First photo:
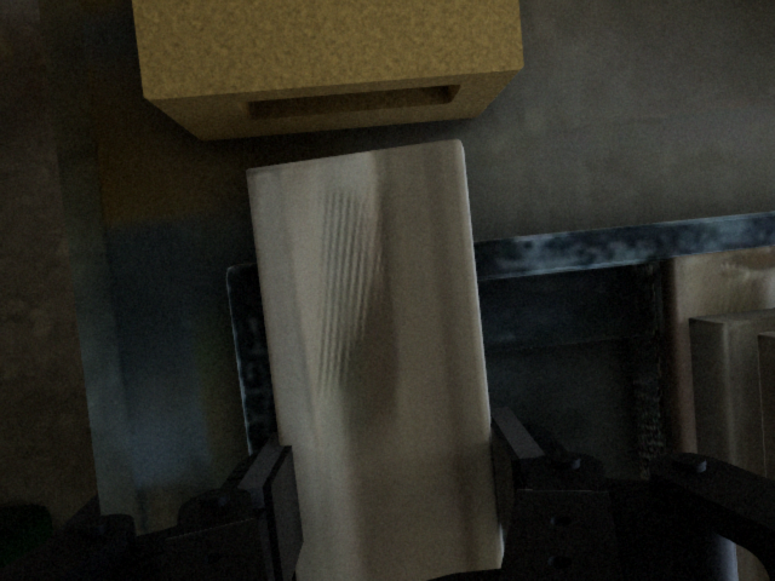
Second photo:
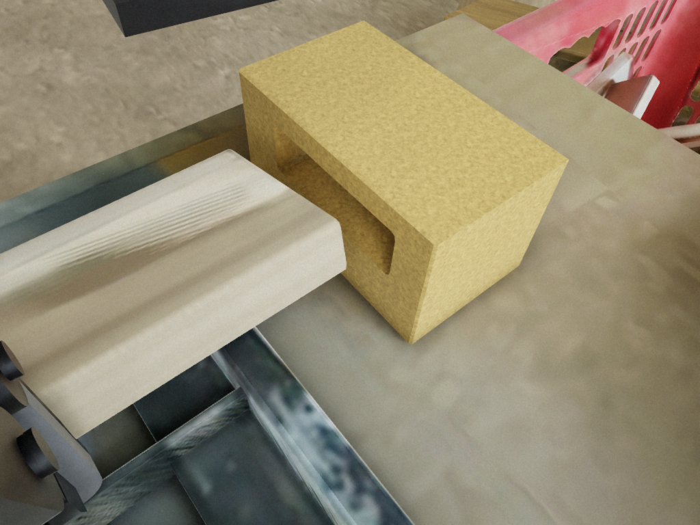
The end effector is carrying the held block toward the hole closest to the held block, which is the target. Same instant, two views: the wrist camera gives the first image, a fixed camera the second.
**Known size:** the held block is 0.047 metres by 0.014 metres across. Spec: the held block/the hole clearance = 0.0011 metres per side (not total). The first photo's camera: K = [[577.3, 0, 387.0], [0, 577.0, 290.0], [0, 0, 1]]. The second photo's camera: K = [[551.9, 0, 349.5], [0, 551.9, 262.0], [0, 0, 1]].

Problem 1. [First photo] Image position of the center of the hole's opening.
[350, 103]

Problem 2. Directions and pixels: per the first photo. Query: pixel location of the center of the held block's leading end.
[355, 158]

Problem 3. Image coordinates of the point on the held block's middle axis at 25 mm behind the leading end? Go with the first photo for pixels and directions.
[368, 271]

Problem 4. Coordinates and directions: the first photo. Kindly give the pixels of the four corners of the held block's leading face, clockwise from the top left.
[242, 169], [460, 137], [464, 148], [268, 176]

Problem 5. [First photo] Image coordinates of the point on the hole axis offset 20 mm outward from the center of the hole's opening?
[359, 190]

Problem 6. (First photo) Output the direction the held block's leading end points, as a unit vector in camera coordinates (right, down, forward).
[-0.11, -0.99, -0.06]

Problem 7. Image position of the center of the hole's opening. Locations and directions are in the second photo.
[329, 197]

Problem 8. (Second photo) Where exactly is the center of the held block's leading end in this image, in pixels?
[283, 203]

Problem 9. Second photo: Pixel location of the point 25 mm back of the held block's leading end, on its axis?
[191, 253]

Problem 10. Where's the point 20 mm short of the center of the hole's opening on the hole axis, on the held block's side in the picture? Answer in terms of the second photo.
[264, 233]

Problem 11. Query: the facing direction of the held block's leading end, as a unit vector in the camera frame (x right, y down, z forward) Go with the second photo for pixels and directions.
[0.77, -0.48, 0.42]

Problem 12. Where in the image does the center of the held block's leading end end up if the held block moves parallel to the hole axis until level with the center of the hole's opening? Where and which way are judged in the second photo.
[329, 180]

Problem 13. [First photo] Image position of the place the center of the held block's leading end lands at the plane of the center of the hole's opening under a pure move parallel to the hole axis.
[349, 95]

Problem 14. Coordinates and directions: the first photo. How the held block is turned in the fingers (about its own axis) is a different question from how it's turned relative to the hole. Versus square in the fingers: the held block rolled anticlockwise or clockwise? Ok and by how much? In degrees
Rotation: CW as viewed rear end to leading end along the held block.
11 deg anticlockwise

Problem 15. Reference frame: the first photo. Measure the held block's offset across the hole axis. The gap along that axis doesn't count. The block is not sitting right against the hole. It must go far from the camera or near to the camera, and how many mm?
Far from the camera, by 6.1 mm.

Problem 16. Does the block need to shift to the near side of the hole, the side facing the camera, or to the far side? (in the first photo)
far

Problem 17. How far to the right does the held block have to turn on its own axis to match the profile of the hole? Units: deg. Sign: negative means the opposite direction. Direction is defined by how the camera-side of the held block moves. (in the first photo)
14

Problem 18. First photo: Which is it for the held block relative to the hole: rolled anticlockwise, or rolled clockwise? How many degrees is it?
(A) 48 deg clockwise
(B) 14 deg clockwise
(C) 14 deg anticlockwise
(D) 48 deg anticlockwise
C

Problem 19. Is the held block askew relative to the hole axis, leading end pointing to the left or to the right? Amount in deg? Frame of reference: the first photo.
1 deg left
